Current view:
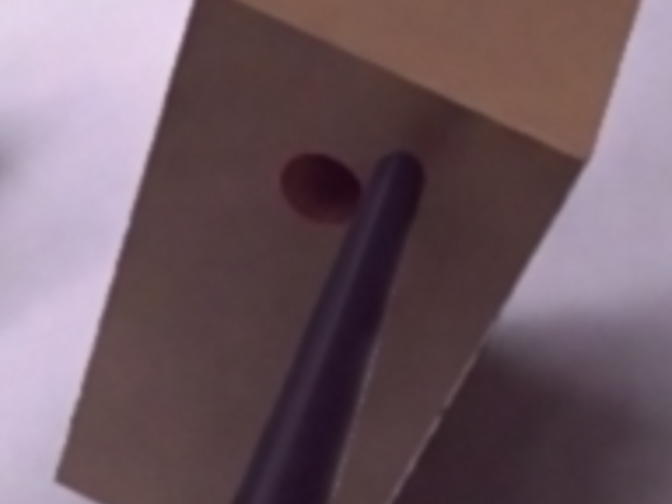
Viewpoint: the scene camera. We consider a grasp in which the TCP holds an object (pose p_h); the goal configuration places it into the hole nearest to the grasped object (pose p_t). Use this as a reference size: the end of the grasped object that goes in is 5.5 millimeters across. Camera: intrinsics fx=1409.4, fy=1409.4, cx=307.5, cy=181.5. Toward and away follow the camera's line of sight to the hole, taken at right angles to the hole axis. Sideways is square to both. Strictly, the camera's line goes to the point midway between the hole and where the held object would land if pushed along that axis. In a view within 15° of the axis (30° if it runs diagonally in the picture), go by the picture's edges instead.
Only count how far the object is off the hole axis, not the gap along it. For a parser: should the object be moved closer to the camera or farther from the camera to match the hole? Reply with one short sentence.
It should be moved farther from the camera.
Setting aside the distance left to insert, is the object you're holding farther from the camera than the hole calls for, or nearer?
Nearer
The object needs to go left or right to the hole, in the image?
Left
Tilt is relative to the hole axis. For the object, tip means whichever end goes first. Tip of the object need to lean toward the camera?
Yes
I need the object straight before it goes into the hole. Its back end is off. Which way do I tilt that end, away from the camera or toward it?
Away from the camera.
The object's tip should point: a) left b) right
b
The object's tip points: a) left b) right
a
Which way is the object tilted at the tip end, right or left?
Left
